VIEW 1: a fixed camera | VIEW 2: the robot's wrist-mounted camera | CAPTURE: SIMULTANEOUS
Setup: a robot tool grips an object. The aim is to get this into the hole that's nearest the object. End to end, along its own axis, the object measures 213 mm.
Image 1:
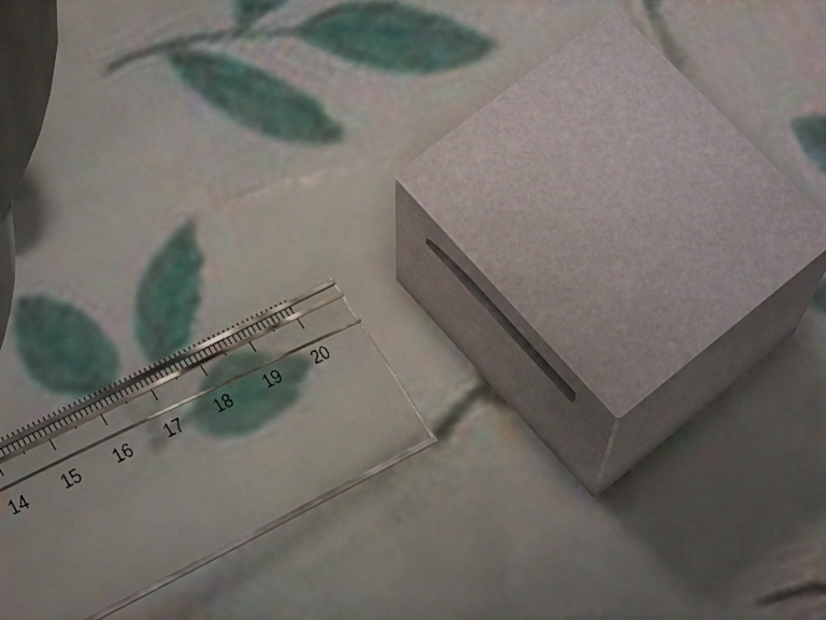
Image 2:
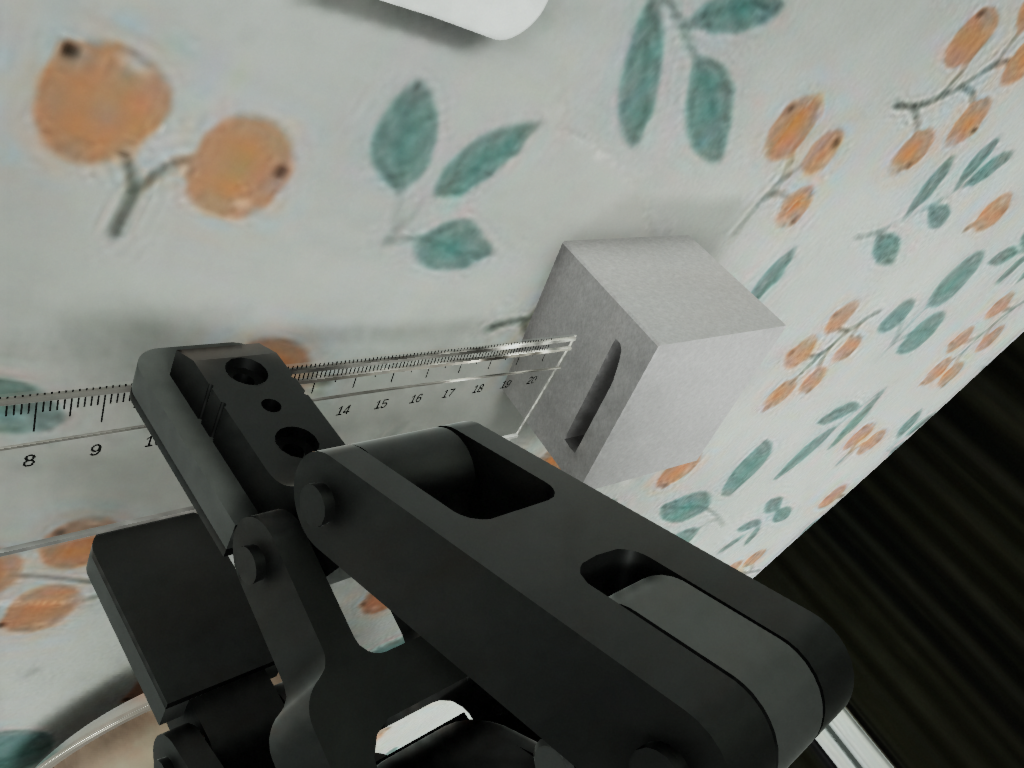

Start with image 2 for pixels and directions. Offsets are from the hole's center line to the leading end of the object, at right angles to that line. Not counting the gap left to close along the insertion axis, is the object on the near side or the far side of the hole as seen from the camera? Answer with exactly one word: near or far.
near
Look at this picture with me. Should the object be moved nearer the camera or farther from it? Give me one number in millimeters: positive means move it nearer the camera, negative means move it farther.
-5.1 mm
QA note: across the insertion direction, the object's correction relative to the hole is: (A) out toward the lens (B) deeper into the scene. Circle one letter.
B
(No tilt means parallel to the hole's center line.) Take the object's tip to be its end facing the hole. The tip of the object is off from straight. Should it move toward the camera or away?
toward
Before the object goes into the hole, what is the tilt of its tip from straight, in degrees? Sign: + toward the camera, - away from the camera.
-12°
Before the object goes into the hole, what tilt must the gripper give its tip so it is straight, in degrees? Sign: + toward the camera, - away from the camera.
+12°
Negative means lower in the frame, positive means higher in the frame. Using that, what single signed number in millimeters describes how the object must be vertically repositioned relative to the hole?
-5.4 mm
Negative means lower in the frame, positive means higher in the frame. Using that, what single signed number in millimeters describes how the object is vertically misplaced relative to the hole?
+5.4 mm
